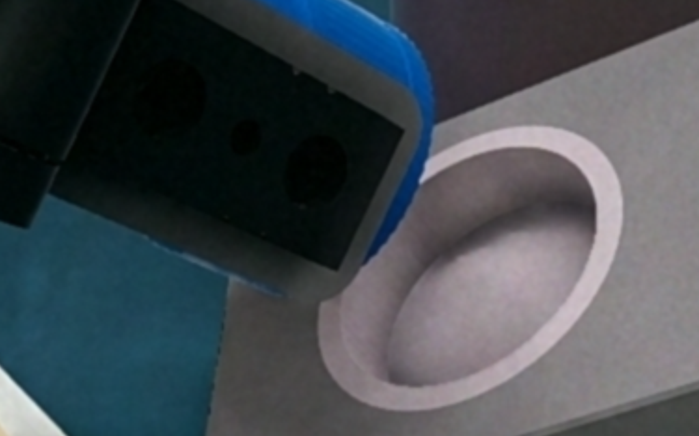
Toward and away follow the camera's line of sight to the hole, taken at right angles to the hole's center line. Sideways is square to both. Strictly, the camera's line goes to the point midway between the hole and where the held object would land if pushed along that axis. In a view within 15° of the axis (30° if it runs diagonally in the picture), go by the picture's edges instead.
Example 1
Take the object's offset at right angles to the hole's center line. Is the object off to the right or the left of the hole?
It's off to the left.
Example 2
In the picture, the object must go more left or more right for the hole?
More right
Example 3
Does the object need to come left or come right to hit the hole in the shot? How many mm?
Right, 3.9 mm
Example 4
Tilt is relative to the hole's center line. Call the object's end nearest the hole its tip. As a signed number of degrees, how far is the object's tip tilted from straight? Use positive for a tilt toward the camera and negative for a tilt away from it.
-7°
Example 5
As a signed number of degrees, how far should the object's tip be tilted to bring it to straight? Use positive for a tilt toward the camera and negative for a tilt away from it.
+7°
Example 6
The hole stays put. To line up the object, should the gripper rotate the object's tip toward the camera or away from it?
Rotate the tip 7° toward the camera.
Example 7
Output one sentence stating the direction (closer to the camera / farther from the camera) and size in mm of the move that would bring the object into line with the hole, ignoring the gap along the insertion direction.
Move it 9.7 mm closer to the camera.
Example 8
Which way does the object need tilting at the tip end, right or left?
Left
